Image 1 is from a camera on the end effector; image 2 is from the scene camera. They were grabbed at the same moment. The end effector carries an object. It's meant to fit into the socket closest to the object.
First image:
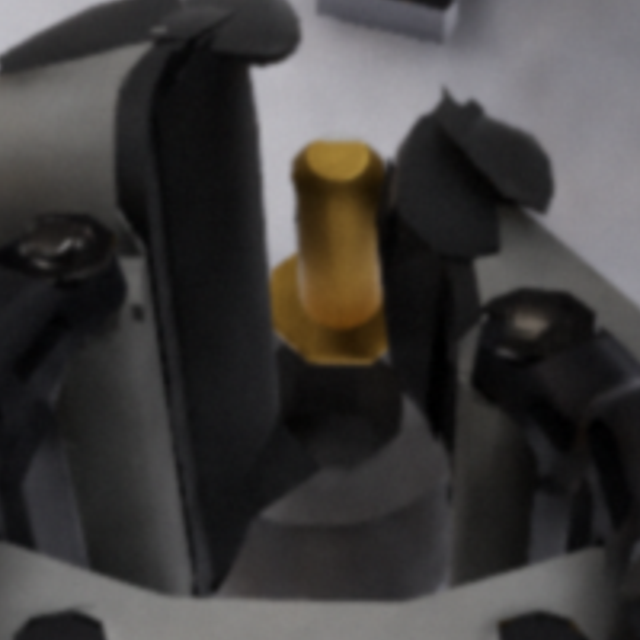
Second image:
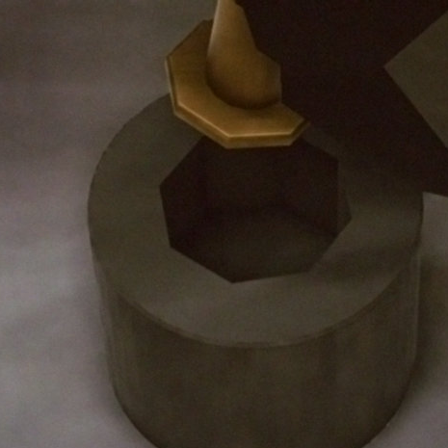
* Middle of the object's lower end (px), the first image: (341, 304)
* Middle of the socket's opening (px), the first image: (322, 401)
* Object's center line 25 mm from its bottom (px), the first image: (338, 181)
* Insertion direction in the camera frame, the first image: [-0.03, 0.76, 0.65]
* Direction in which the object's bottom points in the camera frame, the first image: [-0.02, 0.64, 0.77]
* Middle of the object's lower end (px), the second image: (244, 88)
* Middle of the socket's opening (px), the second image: (254, 202)
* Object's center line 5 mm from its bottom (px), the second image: (250, 61)
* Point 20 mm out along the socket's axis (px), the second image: (250, 103)
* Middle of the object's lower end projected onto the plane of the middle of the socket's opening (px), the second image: (248, 186)
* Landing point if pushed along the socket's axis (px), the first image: (341, 399)
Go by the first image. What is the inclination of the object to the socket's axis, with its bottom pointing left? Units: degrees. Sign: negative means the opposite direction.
-1
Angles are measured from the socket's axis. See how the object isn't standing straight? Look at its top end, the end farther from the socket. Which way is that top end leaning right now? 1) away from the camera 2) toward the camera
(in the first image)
2
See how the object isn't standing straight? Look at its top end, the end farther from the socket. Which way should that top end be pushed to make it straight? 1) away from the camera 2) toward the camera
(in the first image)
1
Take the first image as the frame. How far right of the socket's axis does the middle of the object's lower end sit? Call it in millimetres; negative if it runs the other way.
2.6
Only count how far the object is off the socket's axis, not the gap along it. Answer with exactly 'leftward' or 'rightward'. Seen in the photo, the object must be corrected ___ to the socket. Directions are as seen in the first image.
leftward
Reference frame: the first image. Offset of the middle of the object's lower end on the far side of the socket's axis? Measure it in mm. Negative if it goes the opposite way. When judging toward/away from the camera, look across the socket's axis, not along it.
0.2
